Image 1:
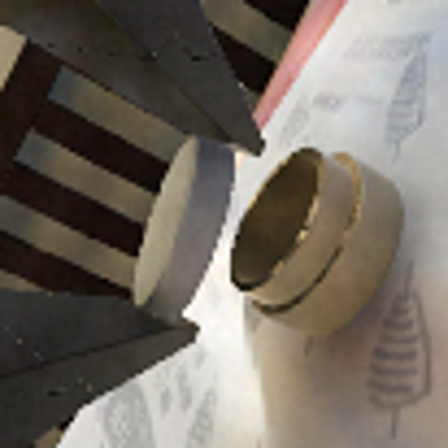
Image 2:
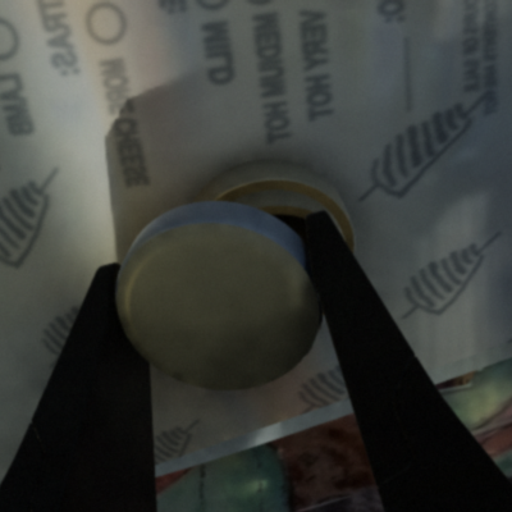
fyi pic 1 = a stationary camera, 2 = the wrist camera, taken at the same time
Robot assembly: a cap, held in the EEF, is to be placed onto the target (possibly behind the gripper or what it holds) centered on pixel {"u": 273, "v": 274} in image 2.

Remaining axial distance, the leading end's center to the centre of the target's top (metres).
0.0105 m
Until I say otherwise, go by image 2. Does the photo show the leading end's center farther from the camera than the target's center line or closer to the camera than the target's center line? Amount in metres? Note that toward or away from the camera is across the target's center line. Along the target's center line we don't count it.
Closer, 0.0055 m
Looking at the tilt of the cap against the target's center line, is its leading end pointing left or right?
Right
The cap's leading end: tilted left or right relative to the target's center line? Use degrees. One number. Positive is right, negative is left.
+9
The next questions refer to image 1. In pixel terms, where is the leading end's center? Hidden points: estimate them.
(199, 232)
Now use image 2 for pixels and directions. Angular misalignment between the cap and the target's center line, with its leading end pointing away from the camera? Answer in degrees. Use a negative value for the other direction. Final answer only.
+4
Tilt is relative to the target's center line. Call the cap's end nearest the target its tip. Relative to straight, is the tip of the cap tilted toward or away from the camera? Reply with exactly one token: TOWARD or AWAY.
AWAY
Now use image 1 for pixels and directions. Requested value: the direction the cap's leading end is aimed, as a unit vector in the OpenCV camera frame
[0.93, 0.32, 0.18]
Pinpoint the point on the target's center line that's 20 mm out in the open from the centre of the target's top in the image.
(192, 174)
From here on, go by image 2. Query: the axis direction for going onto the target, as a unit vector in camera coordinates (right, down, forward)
[-0.03, -0.57, 0.82]
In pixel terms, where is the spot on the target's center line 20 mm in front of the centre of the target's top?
(285, 334)
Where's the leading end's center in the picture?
(221, 290)
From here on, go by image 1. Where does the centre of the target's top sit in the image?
(273, 218)
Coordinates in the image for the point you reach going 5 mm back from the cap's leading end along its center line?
(177, 225)
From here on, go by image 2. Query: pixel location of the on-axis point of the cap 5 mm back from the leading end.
(218, 304)
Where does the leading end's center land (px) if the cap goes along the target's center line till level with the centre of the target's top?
(219, 261)
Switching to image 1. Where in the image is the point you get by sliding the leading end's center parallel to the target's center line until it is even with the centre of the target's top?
(239, 253)
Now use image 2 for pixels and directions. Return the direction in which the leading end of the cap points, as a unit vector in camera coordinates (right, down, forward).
[0.14, -0.53, 0.84]
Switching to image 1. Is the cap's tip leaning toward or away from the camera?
It's leaning toward the camera.
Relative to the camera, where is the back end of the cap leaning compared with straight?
Away from the camera
